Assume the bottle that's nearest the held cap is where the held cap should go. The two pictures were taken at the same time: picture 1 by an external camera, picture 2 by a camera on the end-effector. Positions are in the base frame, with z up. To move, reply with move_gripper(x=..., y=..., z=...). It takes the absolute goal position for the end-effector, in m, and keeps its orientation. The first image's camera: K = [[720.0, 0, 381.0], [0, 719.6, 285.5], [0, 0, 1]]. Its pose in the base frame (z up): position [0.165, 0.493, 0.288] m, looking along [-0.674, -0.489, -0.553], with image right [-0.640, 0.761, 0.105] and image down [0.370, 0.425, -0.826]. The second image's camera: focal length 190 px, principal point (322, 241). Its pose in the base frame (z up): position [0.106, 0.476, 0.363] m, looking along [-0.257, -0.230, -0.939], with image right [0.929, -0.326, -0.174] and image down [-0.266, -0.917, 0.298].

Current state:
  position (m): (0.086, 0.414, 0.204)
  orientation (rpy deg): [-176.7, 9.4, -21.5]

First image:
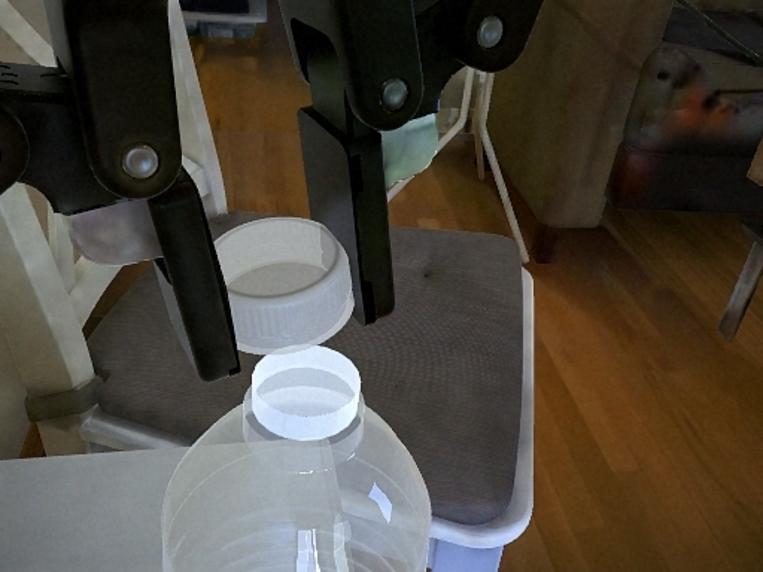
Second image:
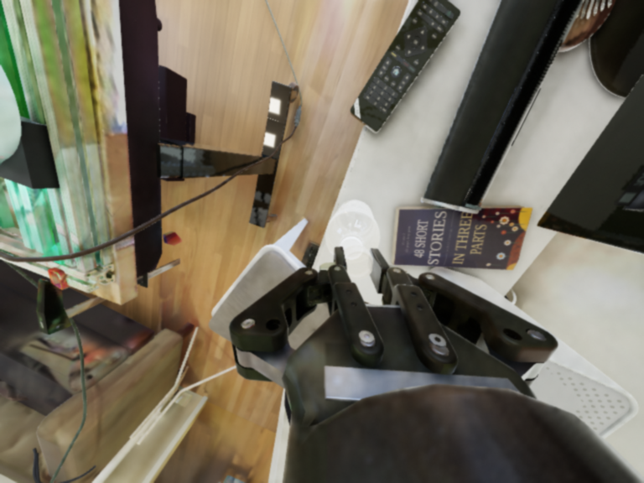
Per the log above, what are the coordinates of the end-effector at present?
(0.086, 0.414, 0.204)
